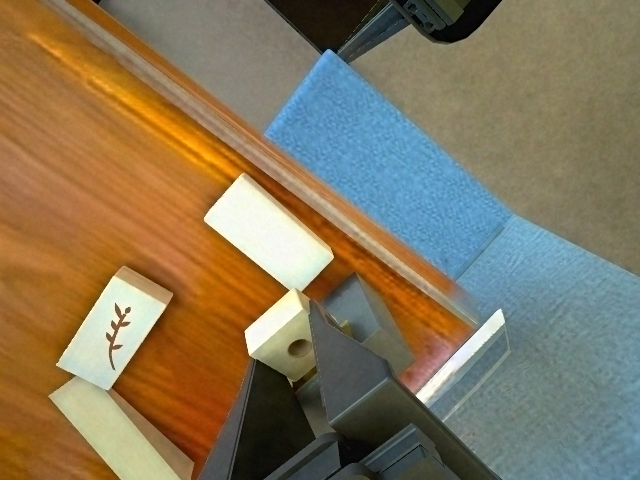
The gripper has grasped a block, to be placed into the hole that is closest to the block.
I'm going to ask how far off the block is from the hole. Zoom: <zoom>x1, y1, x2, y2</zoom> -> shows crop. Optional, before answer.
<zoom>250, 280, 390, 420</zoom>
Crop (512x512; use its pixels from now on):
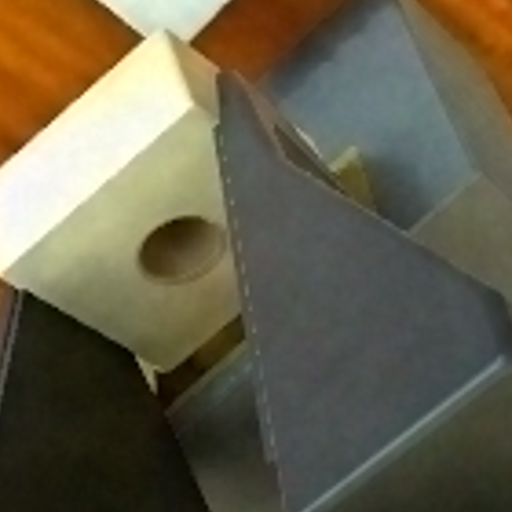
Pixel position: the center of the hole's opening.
[248, 289]
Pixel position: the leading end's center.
[242, 256]
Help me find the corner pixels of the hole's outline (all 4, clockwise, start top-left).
[152, 331], [335, 169], [356, 241], [156, 416]
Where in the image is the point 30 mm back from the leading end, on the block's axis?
[78, 146]
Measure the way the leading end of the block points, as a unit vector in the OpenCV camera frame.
[0.62, 0.56, 0.55]
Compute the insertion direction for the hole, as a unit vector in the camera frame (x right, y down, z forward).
[0.68, 0.68, 0.28]
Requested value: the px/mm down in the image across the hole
8.2
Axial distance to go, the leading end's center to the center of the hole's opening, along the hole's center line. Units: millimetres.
3.5 mm
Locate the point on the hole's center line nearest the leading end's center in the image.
[229, 272]
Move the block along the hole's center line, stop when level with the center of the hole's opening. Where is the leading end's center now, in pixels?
[262, 273]
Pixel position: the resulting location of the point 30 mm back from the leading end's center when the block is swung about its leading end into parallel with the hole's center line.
[70, 104]
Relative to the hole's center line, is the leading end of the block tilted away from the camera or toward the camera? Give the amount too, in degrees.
away, 16°
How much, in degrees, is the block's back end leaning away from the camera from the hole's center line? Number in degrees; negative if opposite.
-16
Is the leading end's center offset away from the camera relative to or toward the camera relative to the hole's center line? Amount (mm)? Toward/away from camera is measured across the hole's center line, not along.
0.0 mm
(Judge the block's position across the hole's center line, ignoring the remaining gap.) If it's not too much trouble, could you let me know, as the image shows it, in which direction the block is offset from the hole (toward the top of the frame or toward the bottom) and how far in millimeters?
Toward the top of the frame, 2.6 mm
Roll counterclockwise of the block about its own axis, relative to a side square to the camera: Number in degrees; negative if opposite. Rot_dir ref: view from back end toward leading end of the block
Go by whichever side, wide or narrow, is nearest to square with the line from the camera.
-26
